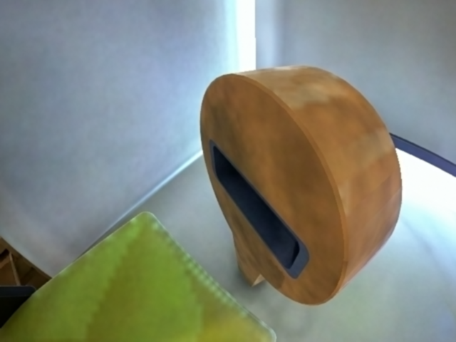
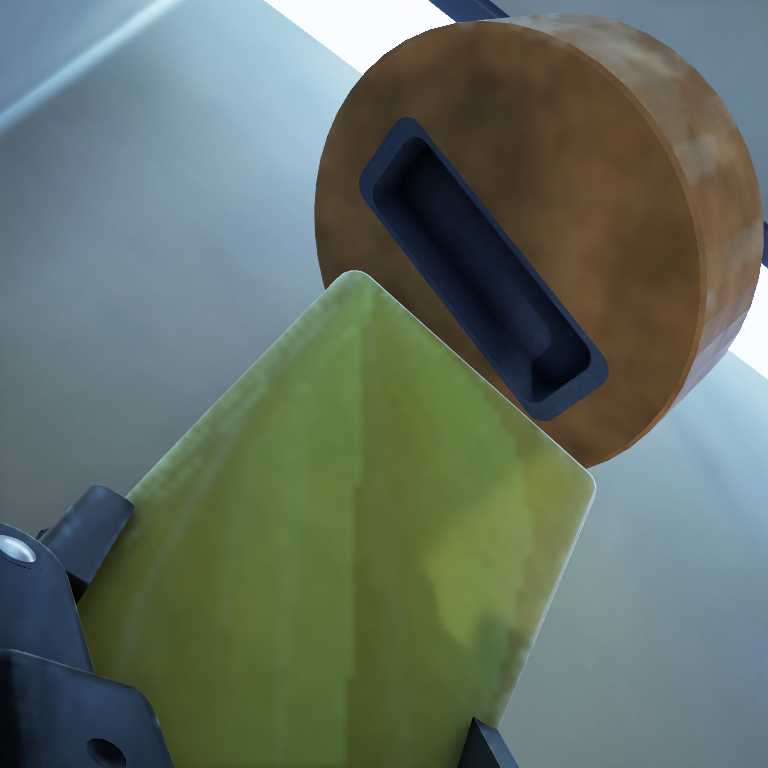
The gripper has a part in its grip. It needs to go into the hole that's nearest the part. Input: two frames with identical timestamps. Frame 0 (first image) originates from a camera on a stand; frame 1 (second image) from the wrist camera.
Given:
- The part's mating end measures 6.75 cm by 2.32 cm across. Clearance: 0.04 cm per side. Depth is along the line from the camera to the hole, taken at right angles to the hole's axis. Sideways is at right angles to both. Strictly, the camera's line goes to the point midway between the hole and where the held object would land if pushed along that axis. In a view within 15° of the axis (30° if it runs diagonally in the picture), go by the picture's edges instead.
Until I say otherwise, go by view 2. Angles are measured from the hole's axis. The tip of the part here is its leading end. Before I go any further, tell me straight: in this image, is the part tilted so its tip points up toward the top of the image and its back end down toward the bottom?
Yes
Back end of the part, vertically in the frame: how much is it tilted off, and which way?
17°, down
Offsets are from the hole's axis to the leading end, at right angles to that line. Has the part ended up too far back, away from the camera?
No
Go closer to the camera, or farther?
Farther.
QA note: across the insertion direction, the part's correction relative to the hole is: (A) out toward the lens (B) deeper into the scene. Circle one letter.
B
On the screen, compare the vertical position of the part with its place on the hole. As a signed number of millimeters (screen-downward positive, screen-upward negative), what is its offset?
+22 mm
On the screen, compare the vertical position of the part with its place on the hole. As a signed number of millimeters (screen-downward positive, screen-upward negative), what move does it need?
-22 mm
